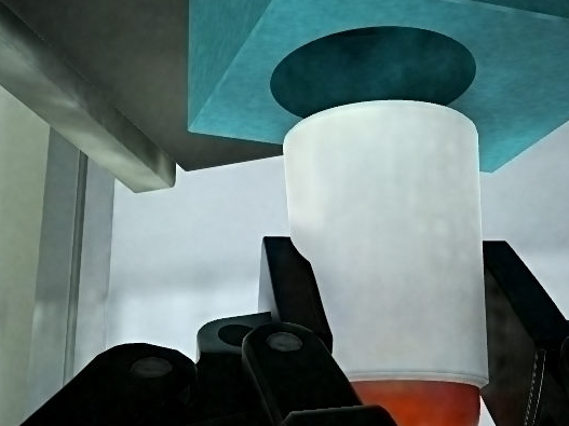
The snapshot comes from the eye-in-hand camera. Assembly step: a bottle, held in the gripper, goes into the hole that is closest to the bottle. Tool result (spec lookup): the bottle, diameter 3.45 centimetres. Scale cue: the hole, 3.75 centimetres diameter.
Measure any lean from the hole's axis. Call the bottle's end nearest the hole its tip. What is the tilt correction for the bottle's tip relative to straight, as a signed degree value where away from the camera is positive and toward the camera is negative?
+4°
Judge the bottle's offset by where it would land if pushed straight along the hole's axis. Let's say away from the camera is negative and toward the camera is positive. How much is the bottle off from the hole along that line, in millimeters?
-1 mm
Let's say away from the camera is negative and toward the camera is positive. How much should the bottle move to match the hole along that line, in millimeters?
+1 mm
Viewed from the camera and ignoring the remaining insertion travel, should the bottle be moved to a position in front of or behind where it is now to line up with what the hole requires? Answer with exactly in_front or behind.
in_front
